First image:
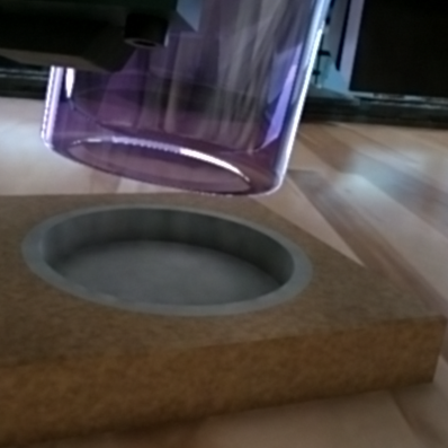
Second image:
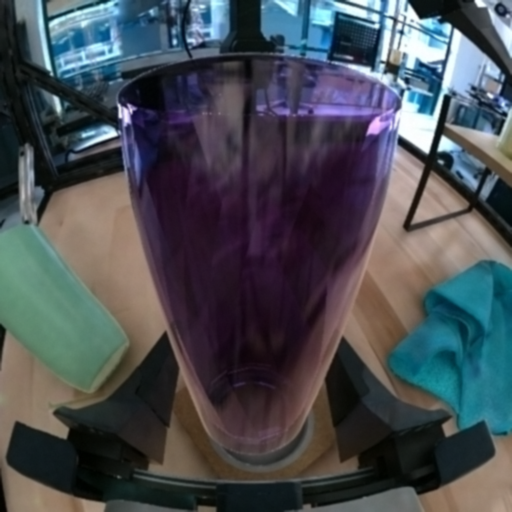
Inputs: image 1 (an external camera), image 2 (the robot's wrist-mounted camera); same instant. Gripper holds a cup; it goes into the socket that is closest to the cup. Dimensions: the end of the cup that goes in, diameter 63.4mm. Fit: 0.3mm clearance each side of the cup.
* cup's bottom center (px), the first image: (158, 168)
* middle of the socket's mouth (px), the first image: (166, 246)
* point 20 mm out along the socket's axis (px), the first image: (172, 170)
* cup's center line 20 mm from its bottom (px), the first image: (173, 95)
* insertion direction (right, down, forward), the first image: [-0.07, 0.96, 0.28]
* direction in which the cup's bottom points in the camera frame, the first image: [-0.20, 0.97, -0.13]
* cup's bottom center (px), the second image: (252, 410)
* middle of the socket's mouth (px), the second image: (260, 421)
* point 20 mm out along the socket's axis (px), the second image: (261, 418)
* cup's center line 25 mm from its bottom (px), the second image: (253, 386)
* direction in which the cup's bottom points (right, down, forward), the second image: [-0.02, 0.92, 0.40]
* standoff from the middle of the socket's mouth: 0.0186 m
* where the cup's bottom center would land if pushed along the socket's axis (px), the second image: (252, 414)
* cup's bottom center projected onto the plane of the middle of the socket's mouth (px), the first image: (153, 236)
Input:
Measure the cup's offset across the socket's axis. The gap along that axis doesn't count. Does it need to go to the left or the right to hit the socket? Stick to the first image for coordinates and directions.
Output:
right
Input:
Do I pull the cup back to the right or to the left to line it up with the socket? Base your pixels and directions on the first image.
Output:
right
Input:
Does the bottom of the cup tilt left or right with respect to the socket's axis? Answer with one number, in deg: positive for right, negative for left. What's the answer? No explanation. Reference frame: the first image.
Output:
-7
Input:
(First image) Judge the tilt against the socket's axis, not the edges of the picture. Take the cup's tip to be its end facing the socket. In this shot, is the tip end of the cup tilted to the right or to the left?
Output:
It's tilted to the left.
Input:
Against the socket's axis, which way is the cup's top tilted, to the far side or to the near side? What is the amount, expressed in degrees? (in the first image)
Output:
24° to the far side
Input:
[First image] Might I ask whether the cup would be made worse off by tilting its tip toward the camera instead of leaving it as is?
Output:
Yes
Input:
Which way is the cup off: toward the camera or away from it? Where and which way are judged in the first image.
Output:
Away from the camera, 6.3 mm.
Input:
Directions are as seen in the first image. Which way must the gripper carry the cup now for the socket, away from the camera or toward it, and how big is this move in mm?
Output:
Toward the camera, 6.3 mm.
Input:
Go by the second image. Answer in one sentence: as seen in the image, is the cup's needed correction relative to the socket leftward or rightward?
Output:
Its needed correction is rightward.
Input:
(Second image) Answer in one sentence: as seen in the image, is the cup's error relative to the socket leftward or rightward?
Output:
Its error is leftward.
